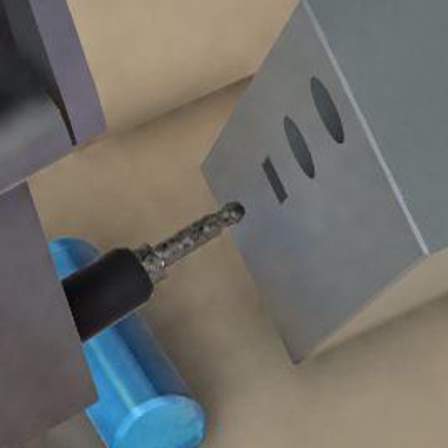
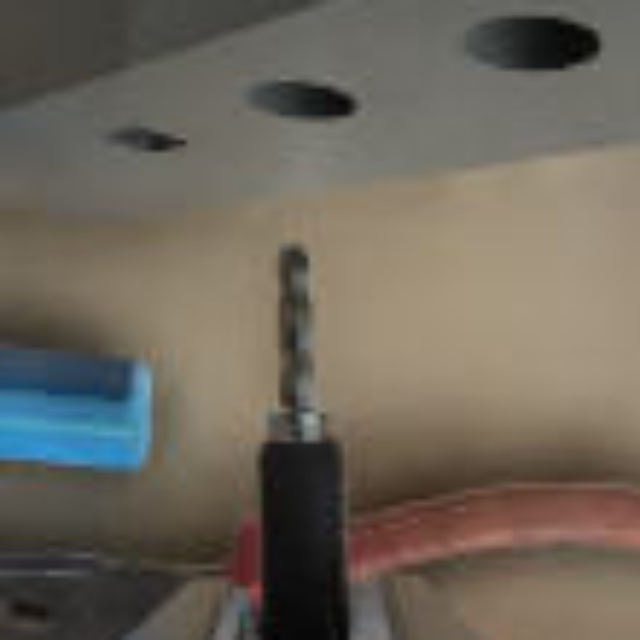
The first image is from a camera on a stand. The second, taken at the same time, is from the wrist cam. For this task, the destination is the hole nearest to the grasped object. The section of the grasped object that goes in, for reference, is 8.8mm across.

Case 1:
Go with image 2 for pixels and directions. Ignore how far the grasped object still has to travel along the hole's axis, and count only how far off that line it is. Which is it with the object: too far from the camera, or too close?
Too far from the camera, 6 mm.
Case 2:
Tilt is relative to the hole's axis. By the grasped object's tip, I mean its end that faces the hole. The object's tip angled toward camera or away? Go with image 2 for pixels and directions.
toward
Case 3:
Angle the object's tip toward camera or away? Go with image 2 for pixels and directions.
away
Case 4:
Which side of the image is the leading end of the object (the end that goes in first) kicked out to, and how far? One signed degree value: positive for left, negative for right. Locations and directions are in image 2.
6°
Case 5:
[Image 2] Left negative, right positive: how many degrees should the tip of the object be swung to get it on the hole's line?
6°
